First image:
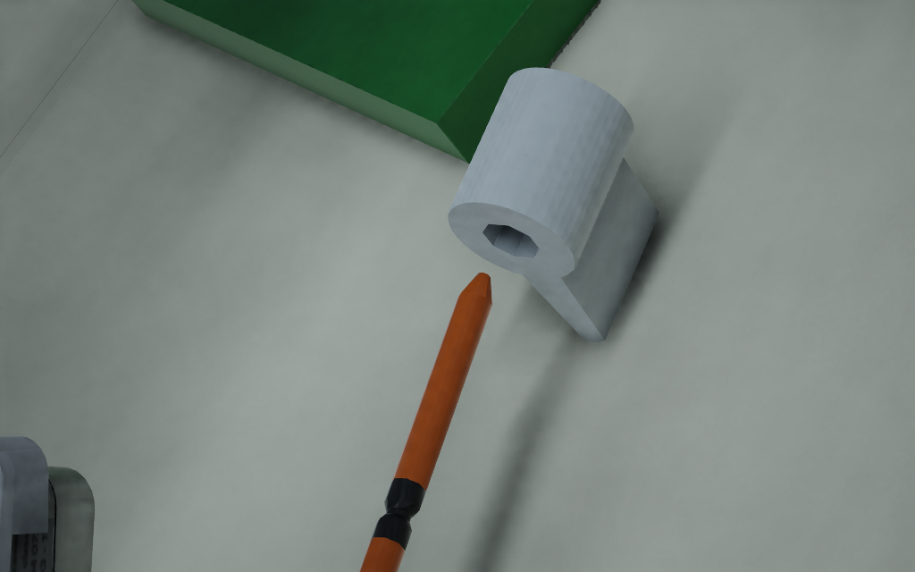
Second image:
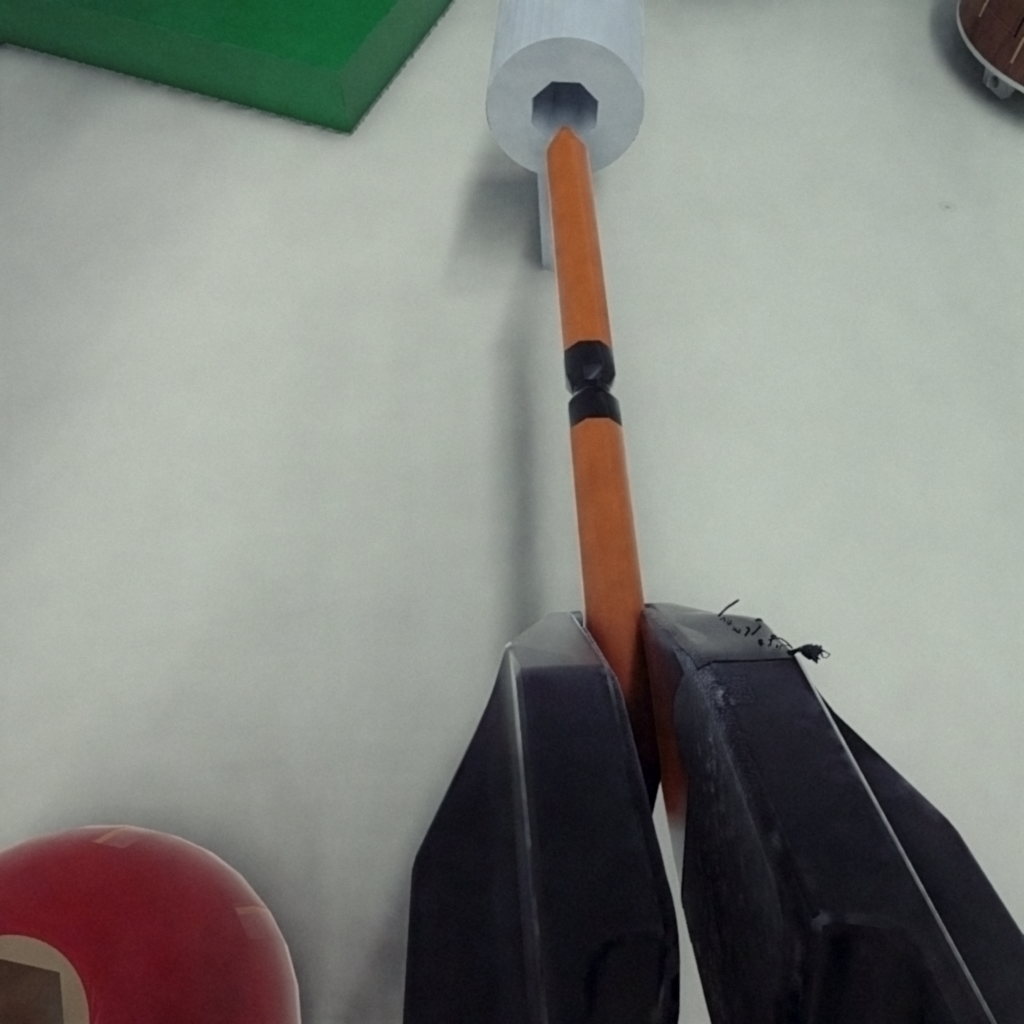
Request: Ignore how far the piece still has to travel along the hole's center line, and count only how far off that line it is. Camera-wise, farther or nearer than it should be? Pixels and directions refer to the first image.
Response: Nearer

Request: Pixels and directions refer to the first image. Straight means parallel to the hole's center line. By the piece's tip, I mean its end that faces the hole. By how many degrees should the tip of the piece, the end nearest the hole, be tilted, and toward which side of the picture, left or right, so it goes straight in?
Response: 4° to the right

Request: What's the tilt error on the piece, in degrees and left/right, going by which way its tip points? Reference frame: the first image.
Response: 4° left

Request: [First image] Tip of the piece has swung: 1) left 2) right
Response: 1

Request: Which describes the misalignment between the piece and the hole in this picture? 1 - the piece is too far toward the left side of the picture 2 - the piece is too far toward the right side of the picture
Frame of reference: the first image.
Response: 1

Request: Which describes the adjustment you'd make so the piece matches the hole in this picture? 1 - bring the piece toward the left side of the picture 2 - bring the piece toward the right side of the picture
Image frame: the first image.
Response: 2

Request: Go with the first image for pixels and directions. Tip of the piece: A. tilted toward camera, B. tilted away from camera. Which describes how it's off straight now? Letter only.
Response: B

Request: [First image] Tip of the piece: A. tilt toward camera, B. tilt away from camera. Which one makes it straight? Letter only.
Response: A
